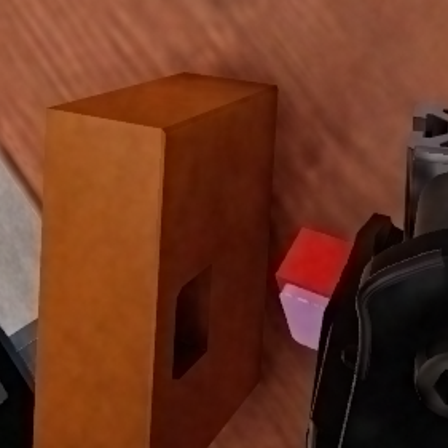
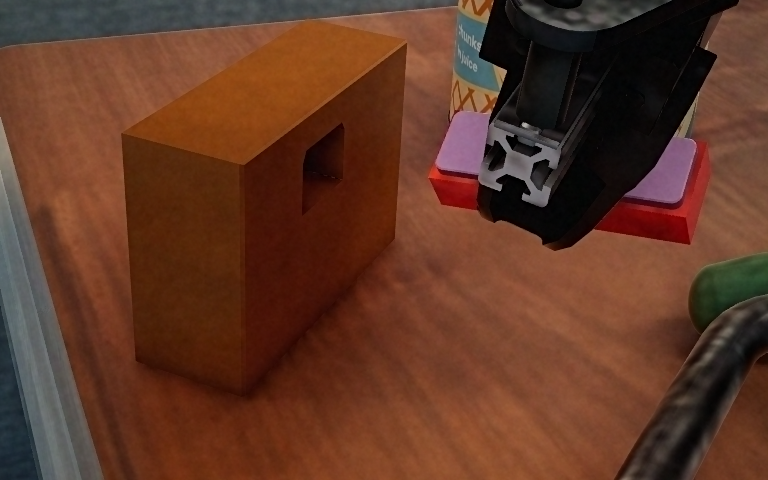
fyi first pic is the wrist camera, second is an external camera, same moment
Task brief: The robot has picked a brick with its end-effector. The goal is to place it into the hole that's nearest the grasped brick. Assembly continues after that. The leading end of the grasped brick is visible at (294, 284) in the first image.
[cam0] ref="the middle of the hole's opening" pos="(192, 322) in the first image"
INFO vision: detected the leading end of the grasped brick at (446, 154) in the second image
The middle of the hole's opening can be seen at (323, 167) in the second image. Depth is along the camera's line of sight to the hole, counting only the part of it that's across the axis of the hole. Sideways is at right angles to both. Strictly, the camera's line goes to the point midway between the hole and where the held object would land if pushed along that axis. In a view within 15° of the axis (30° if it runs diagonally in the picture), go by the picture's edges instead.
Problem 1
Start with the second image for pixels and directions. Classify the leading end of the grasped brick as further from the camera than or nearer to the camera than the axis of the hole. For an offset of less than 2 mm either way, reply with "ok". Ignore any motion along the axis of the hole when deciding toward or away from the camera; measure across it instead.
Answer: further

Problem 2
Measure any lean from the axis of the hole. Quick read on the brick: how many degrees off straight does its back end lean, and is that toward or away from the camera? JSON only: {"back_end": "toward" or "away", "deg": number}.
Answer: {"back_end": "toward", "deg": 5}

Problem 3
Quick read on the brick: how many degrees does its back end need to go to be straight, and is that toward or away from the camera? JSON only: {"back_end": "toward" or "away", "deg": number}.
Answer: {"back_end": "away", "deg": 5}

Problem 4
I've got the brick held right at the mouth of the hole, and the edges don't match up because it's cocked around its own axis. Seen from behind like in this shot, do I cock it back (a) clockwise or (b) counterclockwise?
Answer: a
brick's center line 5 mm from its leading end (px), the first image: (322, 294)
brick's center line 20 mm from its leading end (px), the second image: (546, 168)
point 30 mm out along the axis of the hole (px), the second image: (472, 205)
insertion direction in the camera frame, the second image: [-0.91, -0.25, 0.34]
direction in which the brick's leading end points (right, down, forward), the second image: [-0.89, -0.16, 0.42]
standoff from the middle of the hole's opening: 19.6 mm
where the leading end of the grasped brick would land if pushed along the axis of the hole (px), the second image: (353, 132)
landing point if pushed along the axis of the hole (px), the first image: (190, 257)

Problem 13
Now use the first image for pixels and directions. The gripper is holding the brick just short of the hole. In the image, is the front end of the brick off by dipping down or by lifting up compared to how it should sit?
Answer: up

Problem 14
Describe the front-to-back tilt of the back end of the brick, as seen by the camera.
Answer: Leaning toward the camera

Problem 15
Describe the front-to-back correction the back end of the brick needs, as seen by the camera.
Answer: Leaning away from the camera
